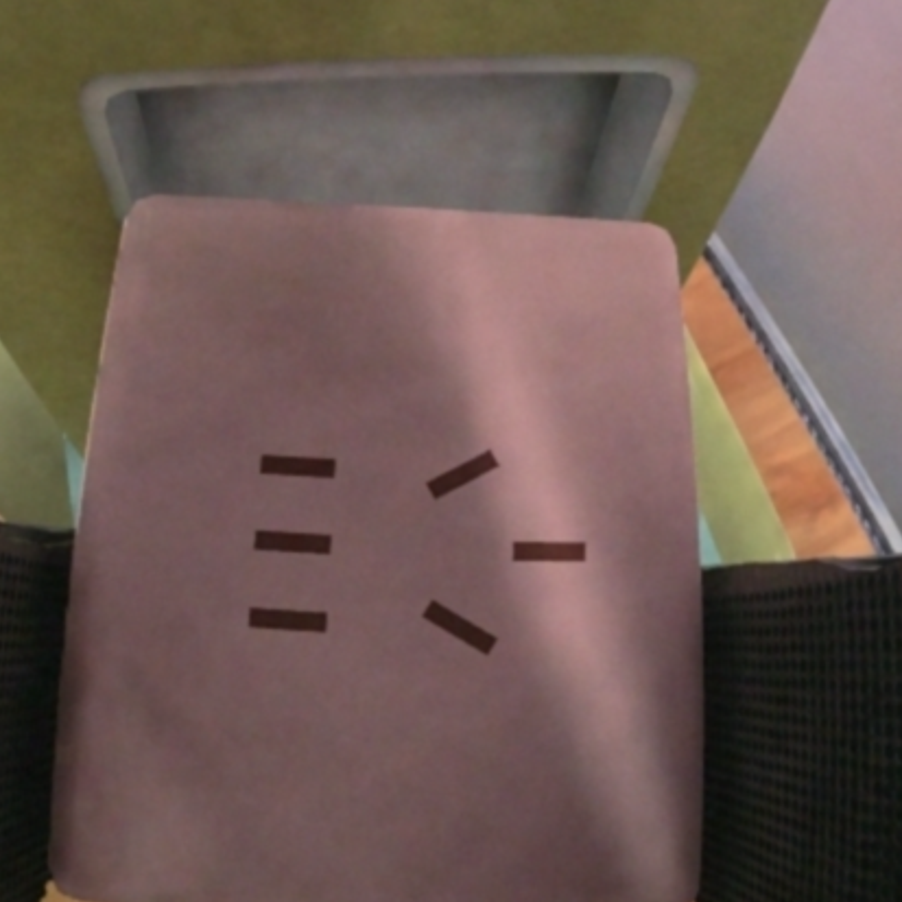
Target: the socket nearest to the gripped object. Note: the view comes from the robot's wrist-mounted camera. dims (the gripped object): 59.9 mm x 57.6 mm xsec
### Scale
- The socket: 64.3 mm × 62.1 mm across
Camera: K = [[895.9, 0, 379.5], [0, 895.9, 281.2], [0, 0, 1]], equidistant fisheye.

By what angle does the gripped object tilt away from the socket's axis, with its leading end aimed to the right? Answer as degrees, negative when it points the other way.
7

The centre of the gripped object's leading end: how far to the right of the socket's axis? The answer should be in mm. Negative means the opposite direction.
0

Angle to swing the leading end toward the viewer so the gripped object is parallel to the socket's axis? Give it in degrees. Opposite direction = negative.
-7

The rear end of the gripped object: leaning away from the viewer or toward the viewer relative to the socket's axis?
away

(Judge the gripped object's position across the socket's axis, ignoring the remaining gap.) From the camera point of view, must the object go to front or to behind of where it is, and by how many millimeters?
To front, 4 mm
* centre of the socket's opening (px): (387, 242)
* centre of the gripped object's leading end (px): (391, 306)
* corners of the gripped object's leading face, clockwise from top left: (130, 184), (674, 216), (560, 384), (202, 365)
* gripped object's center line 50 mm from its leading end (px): (375, 696)
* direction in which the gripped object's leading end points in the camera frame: [0.04, -0.90, 0.43]
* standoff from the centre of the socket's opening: 8 mm
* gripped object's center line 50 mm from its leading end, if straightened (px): (428, 693)
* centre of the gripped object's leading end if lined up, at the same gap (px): (392, 291)
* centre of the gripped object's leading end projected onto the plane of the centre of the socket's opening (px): (387, 258)
